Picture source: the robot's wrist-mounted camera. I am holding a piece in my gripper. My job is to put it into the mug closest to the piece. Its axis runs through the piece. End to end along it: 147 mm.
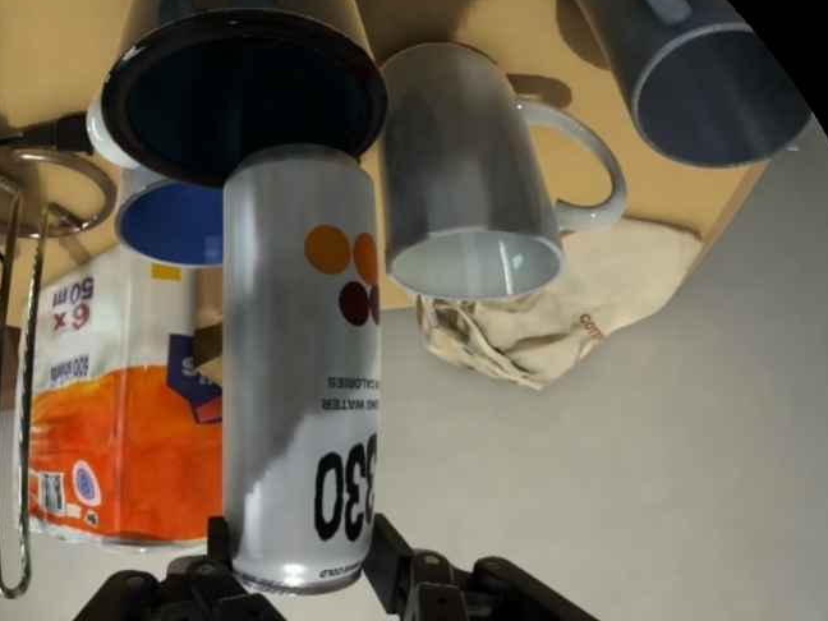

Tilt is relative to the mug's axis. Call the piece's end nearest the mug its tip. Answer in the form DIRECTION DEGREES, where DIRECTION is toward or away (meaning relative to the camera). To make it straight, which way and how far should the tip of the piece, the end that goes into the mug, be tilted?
away 9
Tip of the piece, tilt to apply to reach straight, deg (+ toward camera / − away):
-9°
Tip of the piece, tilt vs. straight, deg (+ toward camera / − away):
9°
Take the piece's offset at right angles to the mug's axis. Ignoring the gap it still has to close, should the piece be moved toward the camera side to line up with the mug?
Yes
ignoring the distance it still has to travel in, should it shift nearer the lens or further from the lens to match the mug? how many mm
nearer the lens, 11.3 mm
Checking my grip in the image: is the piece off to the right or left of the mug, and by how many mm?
Right, 19.1 mm
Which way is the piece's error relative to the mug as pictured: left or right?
Right
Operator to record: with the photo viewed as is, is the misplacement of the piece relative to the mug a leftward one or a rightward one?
Rightward
